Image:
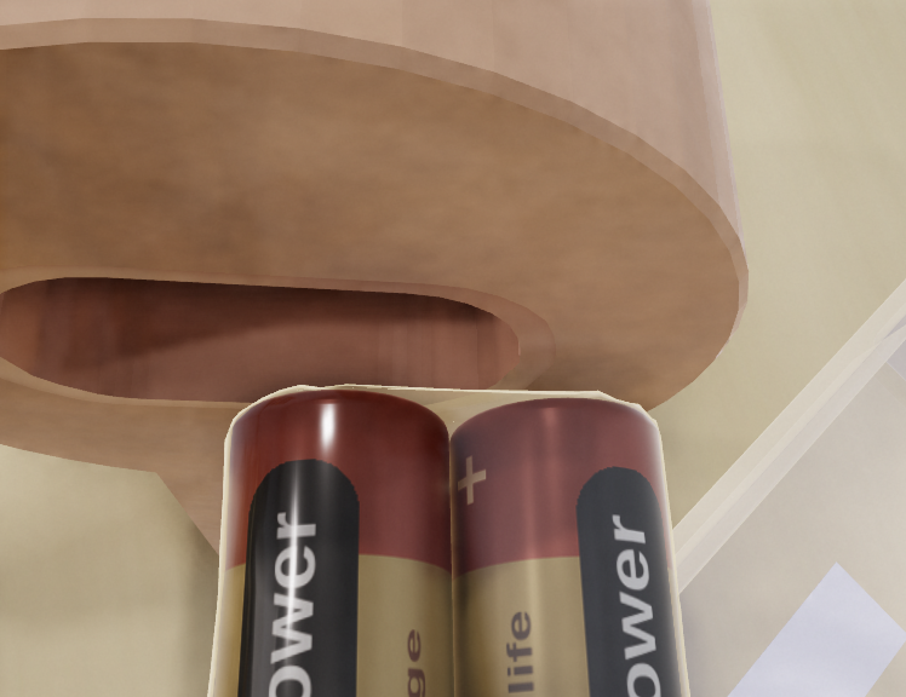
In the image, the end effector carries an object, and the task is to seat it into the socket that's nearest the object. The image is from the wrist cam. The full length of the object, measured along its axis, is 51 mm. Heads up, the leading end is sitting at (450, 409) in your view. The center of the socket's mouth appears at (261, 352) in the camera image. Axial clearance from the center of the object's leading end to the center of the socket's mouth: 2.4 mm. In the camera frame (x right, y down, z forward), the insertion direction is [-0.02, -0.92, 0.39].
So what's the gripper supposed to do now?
Shift the object 12.3 mm left and 3.6 mm to the near side. Then guide it straight in.
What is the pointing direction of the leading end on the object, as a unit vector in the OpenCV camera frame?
[-0.03, -0.91, 0.41]
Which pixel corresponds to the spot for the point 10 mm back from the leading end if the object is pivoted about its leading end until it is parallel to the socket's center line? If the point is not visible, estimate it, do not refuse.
(452, 559)
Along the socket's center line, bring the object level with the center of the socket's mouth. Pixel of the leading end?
(450, 376)
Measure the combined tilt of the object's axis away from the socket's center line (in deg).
1.3
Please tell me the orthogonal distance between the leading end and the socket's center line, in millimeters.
12.8
